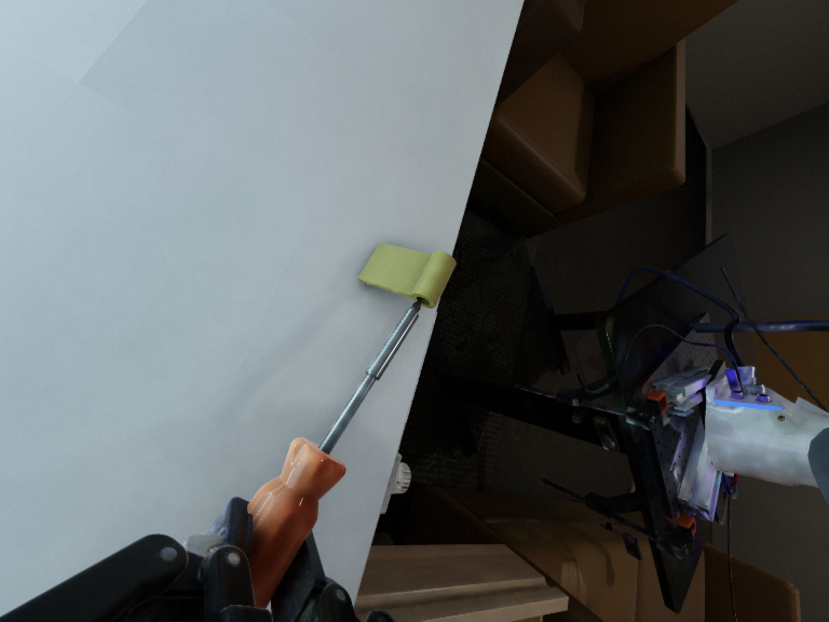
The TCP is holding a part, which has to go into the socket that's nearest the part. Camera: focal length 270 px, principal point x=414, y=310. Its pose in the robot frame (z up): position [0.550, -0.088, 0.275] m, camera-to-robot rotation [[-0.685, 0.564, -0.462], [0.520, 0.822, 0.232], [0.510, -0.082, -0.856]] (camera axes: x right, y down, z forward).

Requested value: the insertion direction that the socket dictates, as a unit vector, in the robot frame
[-0.92, -0.38, 0.00]

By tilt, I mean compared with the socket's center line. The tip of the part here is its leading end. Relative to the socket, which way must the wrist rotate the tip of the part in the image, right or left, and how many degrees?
Left, 5 degrees

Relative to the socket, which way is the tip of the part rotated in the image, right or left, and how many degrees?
Right, 5 degrees

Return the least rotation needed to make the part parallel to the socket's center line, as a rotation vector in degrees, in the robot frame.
[-2, 4, 7]

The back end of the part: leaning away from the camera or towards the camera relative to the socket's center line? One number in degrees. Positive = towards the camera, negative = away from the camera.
+7

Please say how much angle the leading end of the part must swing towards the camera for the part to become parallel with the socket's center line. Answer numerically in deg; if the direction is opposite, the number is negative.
+7

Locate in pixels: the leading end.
x=420, y=300

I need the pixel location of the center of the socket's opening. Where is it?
x=423, y=301

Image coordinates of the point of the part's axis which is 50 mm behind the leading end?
x=380, y=363

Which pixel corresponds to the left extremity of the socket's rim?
x=416, y=297

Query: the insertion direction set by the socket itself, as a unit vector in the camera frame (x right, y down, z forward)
[0.43, -0.84, 0.34]

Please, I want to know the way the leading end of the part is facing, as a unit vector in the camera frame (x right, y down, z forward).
[0.48, -0.75, 0.45]

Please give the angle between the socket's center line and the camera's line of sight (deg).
68°

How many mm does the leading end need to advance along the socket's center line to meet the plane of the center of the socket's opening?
0 mm

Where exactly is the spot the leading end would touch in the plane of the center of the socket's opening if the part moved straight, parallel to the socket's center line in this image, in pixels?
x=421, y=299

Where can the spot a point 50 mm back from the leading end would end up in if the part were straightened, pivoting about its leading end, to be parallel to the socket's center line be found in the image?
x=385, y=368

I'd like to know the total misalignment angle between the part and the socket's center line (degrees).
8°
